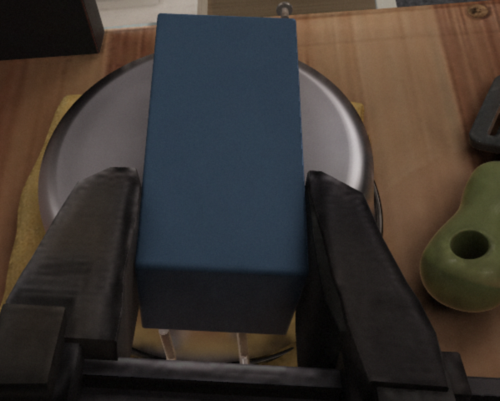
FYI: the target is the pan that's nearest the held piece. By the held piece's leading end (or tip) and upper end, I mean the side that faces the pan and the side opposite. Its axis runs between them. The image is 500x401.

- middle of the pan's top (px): x=199, y=152
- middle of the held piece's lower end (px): x=216, y=206
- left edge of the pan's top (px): x=41, y=180
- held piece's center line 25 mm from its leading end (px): x=223, y=141
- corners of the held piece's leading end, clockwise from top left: x=160, y=100, x=278, y=104, x=286, y=336, x=141, y=330
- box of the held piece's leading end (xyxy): [141, 100, 286, 336]
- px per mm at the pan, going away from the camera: 2.9
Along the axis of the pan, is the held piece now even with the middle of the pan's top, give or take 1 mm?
no
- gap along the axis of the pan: 11.8 mm
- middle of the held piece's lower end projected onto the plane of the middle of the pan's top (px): x=221, y=233
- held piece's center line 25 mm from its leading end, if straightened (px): x=205, y=136
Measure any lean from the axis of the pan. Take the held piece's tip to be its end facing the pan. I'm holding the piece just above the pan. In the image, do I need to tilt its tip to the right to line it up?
Yes
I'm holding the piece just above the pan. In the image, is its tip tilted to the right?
No
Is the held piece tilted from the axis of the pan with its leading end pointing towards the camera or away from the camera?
away
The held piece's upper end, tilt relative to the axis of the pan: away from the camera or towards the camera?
towards
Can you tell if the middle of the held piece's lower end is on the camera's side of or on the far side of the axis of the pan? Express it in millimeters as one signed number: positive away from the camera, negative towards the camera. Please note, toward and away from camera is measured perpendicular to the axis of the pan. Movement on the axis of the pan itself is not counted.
-26.2
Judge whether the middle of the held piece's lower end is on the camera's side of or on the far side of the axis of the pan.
camera's side
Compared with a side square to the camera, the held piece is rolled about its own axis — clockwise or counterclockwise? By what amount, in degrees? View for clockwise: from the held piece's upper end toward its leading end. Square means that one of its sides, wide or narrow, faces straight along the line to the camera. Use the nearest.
counterclockwise, 4 degrees
